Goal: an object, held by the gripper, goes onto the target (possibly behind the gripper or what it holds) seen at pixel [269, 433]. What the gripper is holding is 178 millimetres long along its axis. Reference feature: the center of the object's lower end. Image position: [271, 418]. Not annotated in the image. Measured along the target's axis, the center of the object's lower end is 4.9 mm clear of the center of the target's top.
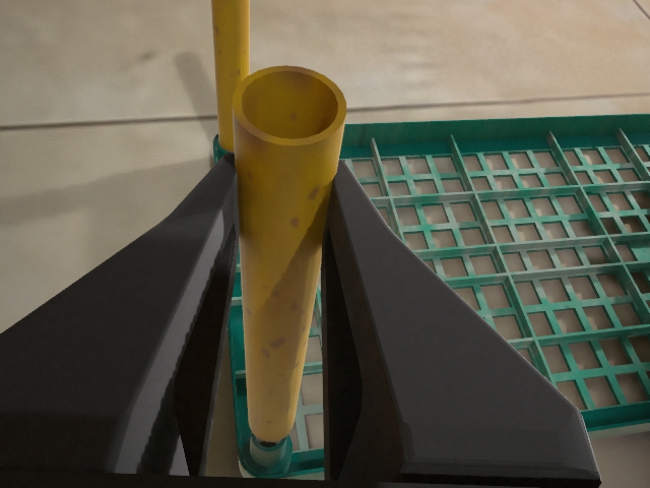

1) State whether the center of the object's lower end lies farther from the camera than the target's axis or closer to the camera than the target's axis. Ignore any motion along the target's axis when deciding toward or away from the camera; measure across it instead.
Farther
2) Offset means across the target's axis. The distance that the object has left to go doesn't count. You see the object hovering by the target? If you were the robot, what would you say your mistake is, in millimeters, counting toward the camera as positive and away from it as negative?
-4.7 mm
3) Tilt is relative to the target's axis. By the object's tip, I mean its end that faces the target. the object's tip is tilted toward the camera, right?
no
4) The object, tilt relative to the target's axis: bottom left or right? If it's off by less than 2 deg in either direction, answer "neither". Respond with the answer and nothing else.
neither
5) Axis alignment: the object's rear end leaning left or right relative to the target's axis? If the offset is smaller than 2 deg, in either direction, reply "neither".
neither
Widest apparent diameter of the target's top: 37 px
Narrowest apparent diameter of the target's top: 35 px
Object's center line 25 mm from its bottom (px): [272, 399]
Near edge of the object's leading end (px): [269, 442]
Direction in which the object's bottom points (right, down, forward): [-0.10, 0.55, 0.83]
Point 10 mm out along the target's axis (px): [269, 425]
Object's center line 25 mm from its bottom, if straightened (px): [273, 397]
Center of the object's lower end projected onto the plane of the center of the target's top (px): [271, 422]
